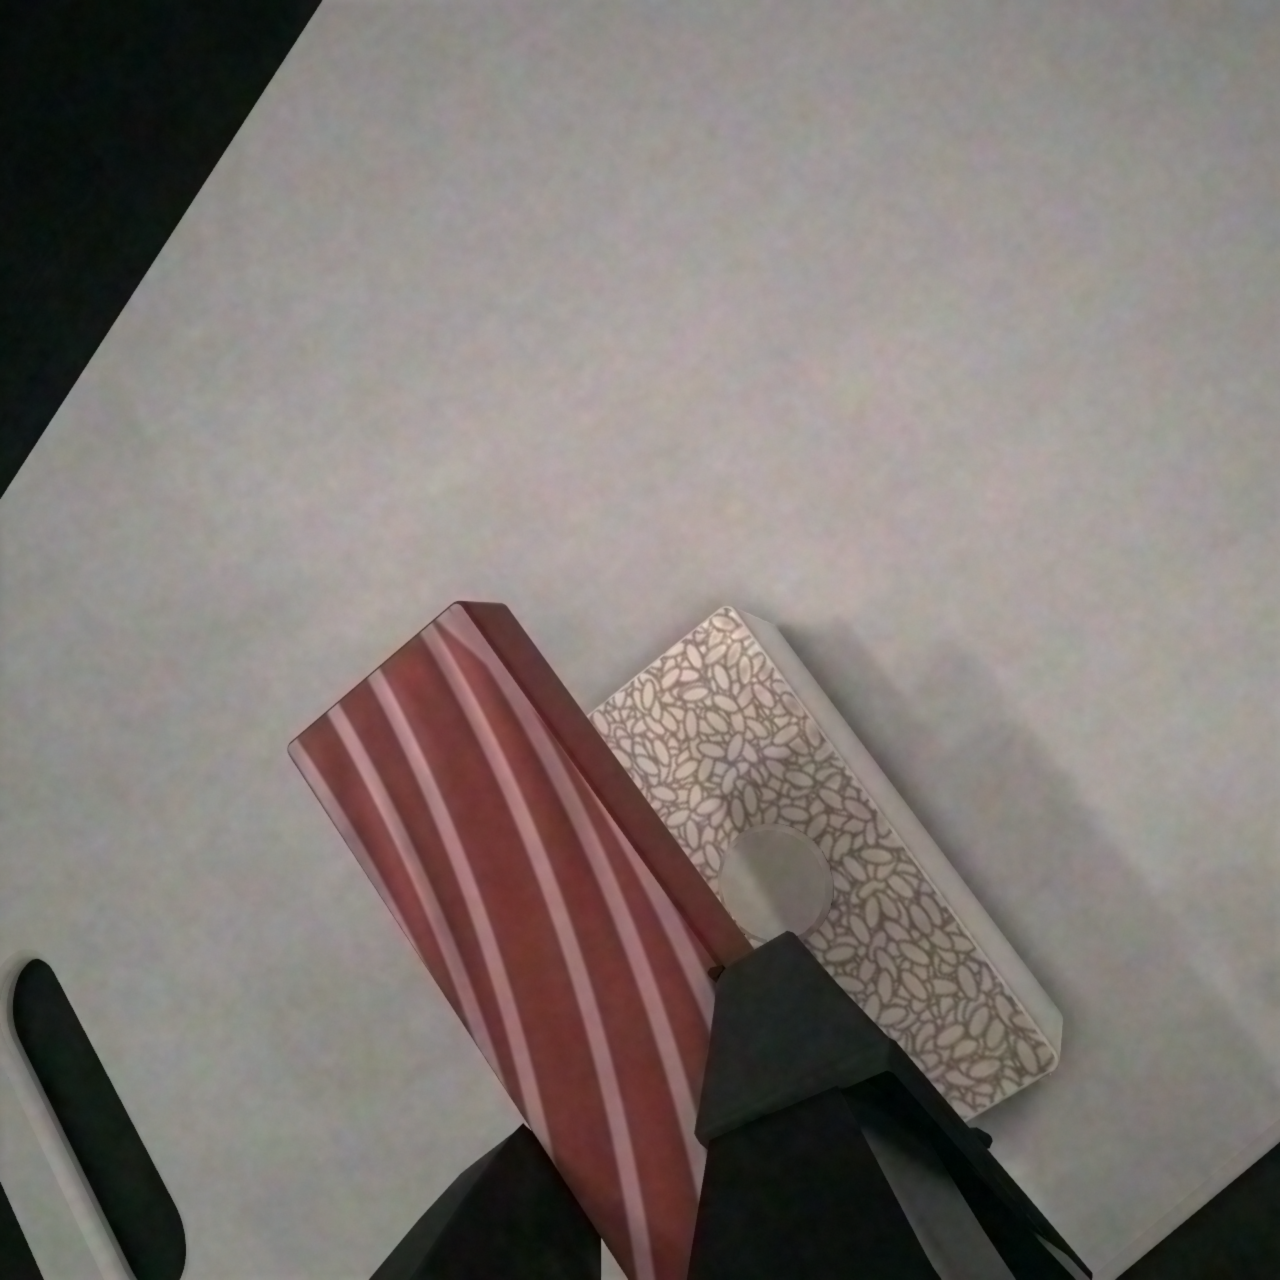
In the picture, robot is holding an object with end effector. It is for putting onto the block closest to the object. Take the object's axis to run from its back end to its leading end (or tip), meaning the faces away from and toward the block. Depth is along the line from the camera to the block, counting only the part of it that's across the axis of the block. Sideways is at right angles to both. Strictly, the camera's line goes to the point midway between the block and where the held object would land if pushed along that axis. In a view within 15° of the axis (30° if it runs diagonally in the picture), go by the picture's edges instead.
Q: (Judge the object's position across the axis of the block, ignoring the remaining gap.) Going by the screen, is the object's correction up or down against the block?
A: The correction is up on the screen.

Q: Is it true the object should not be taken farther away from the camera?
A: Yes

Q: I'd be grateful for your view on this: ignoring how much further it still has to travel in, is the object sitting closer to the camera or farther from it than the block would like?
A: farther

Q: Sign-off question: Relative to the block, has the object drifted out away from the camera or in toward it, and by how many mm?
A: Out away from the camera, 4.6 mm

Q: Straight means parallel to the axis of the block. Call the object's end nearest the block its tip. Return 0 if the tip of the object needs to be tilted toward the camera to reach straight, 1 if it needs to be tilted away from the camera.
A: 0

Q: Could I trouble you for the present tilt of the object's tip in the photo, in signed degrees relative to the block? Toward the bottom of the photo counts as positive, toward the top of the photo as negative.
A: -9.1°

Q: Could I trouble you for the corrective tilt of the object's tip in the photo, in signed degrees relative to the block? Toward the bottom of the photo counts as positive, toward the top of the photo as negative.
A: +9.1°
